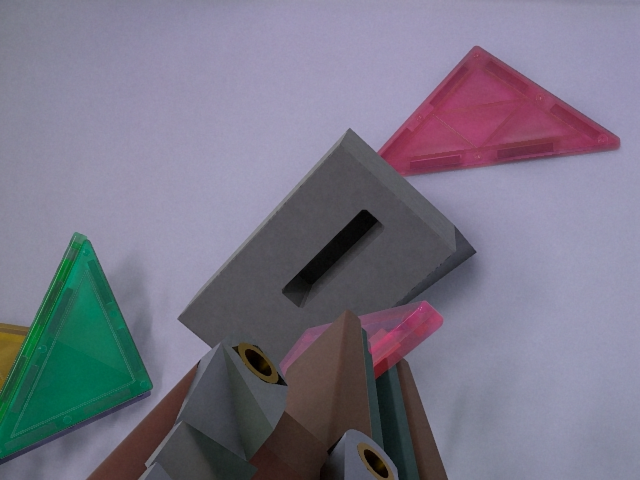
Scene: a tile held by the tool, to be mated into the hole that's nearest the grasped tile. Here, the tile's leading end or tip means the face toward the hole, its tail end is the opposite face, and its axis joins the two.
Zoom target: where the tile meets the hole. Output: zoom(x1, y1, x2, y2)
zoom(140, 130, 490, 480)
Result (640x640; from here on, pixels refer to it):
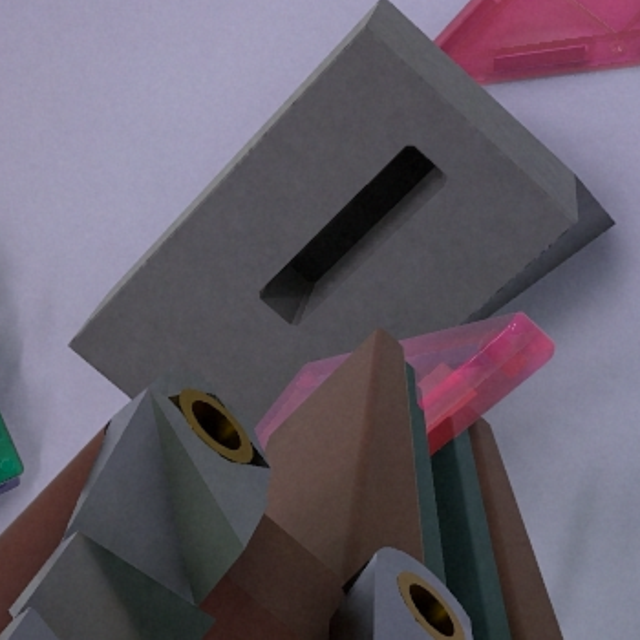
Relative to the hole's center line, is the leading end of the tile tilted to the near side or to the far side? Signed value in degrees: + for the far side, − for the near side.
1
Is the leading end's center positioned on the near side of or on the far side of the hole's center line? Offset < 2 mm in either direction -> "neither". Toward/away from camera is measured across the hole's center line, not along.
far side
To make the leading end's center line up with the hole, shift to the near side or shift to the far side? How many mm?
near side, 17 mm
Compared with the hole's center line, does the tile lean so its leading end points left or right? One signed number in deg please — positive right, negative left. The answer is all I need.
1
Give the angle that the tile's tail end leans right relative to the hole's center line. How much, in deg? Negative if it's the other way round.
-1
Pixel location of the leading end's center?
(318, 375)
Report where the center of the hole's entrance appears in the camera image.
(349, 239)
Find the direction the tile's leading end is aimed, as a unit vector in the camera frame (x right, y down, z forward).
[0.17, -0.35, 0.92]
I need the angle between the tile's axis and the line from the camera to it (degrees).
31°
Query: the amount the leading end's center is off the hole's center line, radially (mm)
18 mm
